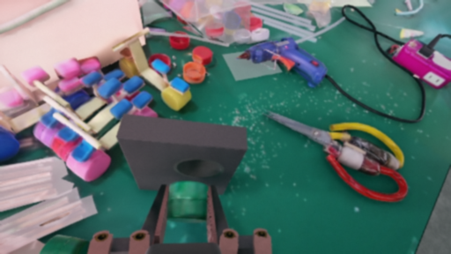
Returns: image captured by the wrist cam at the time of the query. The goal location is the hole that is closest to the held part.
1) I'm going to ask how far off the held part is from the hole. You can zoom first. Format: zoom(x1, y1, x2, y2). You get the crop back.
zoom(140, 140, 250, 250)
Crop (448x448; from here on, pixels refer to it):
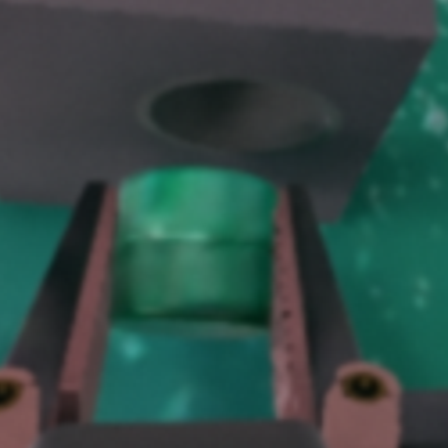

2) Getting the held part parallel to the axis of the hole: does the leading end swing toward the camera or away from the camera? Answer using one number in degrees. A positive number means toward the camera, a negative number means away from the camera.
-4

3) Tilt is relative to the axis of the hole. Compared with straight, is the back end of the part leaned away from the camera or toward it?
Away from the camera

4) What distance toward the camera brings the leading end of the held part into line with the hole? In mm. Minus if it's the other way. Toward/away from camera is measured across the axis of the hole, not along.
-0.5

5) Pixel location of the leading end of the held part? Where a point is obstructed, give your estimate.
[200, 186]

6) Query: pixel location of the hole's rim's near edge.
[244, 80]

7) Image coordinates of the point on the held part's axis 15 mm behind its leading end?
[193, 265]

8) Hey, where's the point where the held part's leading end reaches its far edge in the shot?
[200, 205]

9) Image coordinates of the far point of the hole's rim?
[235, 150]

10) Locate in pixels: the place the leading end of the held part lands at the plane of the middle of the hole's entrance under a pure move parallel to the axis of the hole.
[208, 115]

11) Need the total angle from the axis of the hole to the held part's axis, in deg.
4°
